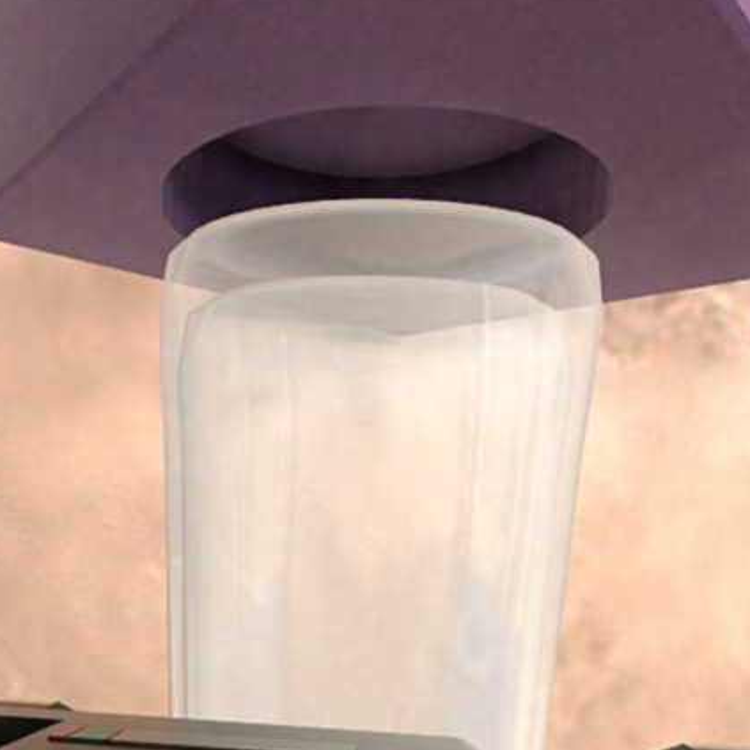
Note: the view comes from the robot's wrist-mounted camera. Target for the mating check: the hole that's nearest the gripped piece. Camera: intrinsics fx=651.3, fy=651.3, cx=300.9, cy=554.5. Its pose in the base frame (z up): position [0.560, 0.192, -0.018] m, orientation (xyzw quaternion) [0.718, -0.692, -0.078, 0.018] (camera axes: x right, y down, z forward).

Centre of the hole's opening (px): (378, 222)
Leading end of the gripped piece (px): (377, 257)
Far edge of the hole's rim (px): (375, 282)
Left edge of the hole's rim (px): (169, 223)
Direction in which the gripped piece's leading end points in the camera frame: [0.03, -0.98, -0.22]
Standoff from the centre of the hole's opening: 6.7 mm
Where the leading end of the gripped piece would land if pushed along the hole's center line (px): (379, 215)
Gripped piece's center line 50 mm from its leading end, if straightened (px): (364, 553)
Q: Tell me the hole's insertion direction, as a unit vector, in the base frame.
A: [1.00, 0.00, 0.00]
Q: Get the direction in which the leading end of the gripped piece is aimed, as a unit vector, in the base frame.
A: [1.00, -0.01, 0.08]
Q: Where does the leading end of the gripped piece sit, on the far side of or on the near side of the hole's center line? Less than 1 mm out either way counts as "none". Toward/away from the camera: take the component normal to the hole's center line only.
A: Near side
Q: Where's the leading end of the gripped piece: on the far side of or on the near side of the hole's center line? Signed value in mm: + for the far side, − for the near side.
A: -3.5
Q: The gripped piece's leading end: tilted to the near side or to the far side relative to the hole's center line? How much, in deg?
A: Near side, 5°
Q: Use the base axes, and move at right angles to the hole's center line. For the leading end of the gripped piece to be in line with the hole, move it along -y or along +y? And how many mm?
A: +y, 0.1 mm
